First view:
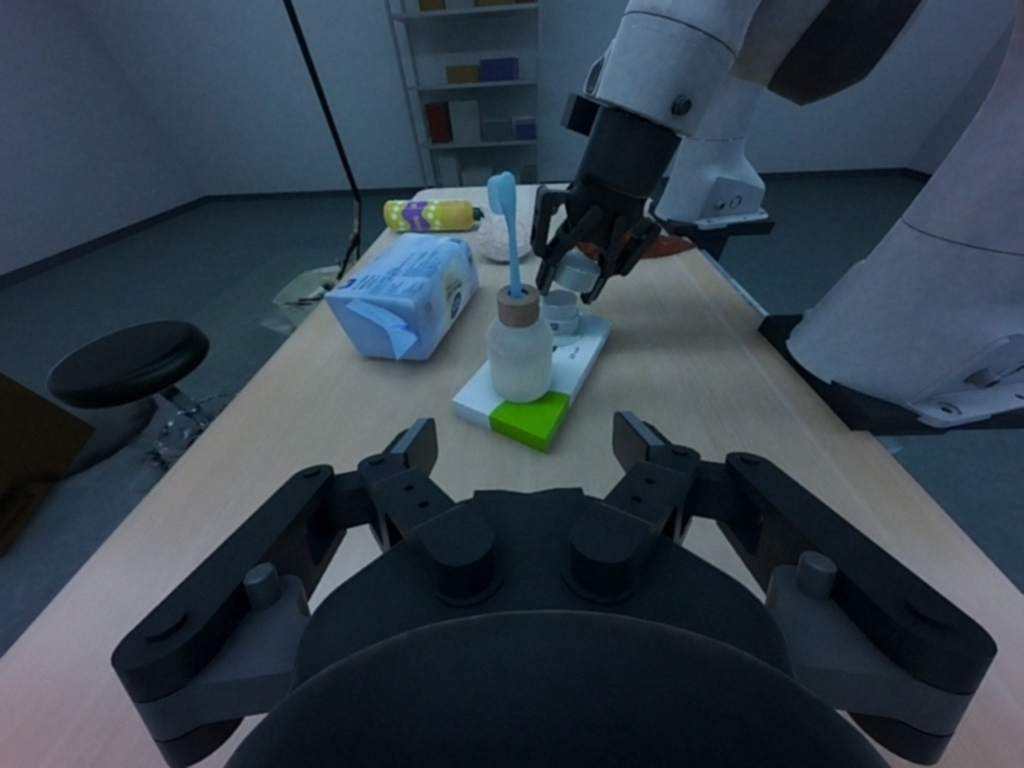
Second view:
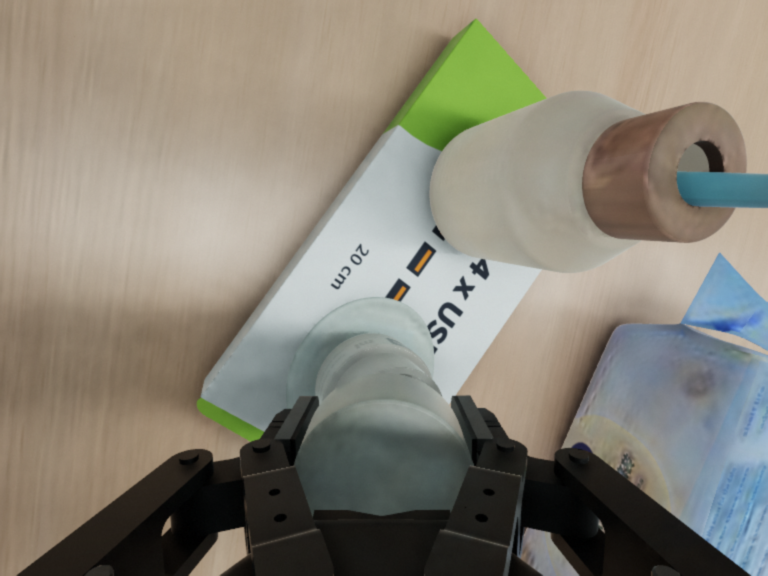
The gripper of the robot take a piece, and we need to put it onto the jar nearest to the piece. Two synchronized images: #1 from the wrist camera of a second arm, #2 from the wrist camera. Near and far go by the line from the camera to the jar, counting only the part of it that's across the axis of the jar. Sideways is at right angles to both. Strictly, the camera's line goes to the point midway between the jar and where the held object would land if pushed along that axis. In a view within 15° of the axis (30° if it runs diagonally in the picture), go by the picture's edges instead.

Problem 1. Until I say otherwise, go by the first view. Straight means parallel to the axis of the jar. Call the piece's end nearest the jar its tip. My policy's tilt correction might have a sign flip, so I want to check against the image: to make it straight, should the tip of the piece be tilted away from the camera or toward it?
The tip should be tilted away from the camera.
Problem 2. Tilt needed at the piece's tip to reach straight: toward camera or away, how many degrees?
Away, 4°
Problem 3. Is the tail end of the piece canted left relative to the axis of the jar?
No
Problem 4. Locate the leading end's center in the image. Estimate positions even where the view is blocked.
[570, 280]
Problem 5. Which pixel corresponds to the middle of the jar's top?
[559, 297]
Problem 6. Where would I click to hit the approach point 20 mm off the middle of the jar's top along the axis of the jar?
[560, 282]
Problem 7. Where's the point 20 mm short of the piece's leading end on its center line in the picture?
[578, 264]
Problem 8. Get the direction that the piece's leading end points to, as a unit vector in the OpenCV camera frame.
[-0.28, 0.68, 0.67]
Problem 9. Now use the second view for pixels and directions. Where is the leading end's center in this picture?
[384, 448]
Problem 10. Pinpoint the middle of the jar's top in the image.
[394, 420]
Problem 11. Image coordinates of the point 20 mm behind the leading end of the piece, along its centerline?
[383, 482]
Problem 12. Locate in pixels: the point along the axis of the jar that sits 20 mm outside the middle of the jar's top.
[413, 445]
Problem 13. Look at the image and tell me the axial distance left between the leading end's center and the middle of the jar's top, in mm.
22.6 mm
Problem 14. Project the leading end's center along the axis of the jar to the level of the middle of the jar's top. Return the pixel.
[366, 418]
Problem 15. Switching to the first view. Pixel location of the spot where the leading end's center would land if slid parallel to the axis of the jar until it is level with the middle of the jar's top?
[569, 297]
